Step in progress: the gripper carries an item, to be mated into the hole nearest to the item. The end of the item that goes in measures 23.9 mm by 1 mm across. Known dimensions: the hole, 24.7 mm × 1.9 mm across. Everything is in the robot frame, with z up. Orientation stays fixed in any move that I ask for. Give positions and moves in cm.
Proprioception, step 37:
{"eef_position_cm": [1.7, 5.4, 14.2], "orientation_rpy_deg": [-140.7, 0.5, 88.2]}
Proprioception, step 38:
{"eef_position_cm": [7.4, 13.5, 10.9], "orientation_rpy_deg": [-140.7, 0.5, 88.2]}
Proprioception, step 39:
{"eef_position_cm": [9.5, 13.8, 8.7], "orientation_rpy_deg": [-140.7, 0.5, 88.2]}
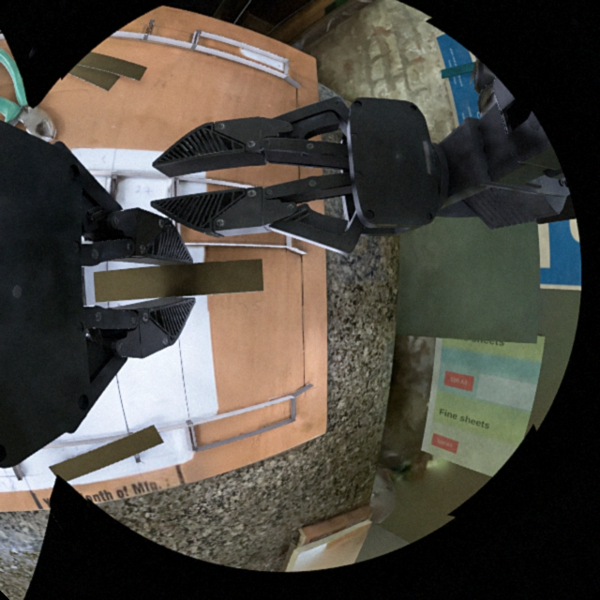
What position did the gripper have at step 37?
[1.7, 5.4, 14.2]
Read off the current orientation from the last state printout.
[-140.7, 0.5, 88.2]
